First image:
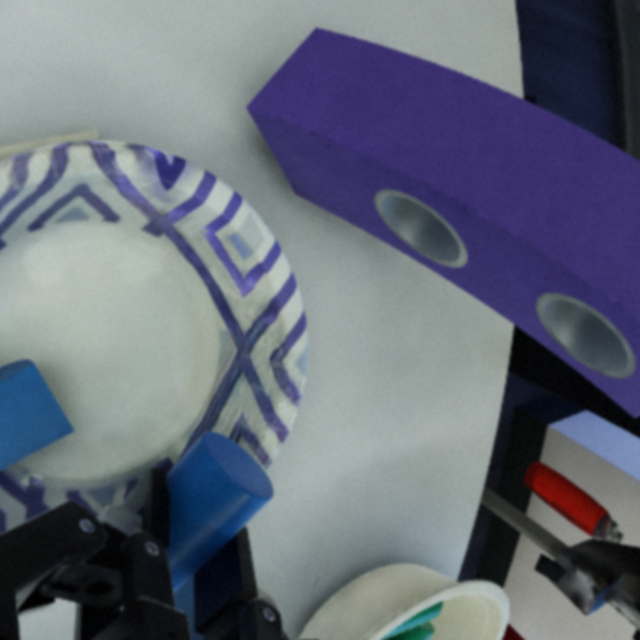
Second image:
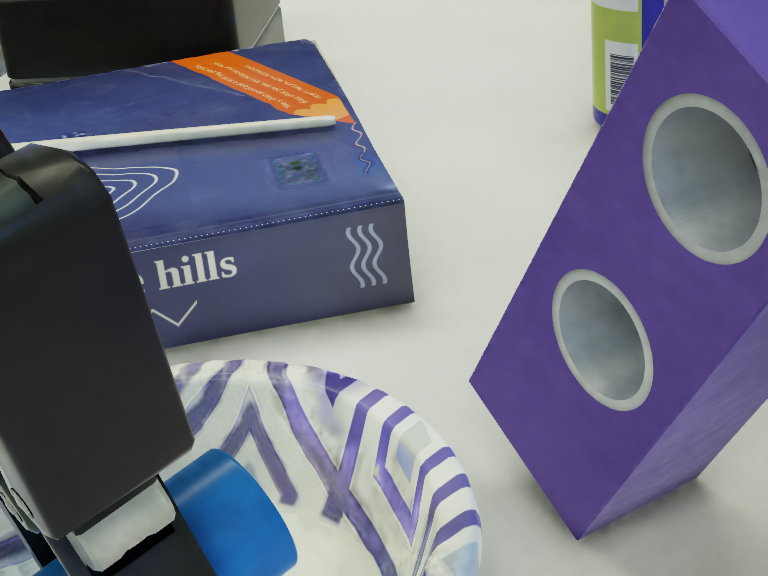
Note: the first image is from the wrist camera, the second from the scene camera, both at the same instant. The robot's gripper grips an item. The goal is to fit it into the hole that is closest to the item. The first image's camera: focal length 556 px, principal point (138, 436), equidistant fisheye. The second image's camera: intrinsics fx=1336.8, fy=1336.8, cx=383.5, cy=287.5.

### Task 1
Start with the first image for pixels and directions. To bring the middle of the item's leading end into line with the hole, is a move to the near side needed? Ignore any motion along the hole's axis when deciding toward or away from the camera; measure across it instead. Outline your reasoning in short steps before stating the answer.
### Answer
The first image: leading end at (239, 463), hole at (420, 229)
The second image: leading end at (254, 505), hole at (600, 340)
Let g be the gap along the axis, d the offset away from the first image's camera, and s the offset to the right in the first image
s ≈ -0.1 mm
In the first image it looks 86.1 mm out along the axis: 0.92 g + 0.4 d = 86.1
In the second image it looks 2.0 mm across the axis (down is positive): 1.0 d + 0.02 s = 2.0
Solving: g = 92.7 mm, d = 2.0 mm
Answer: Yes
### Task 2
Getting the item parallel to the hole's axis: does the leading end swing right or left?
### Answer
Left
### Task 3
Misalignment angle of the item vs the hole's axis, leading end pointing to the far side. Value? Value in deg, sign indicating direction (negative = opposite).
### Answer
-13
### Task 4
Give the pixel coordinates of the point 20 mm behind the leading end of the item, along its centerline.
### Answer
(199, 506)
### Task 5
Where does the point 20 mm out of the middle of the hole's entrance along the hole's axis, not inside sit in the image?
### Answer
(385, 276)
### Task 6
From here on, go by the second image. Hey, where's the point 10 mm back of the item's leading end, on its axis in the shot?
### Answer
(214, 535)
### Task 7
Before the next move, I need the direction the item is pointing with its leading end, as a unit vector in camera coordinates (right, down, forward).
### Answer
[0.75, -0.53, 0.40]
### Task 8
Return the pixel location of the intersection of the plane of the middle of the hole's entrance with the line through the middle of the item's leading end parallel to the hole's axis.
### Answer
(603, 348)
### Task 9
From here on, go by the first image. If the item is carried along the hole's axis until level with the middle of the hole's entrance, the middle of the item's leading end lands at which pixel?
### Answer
(418, 231)
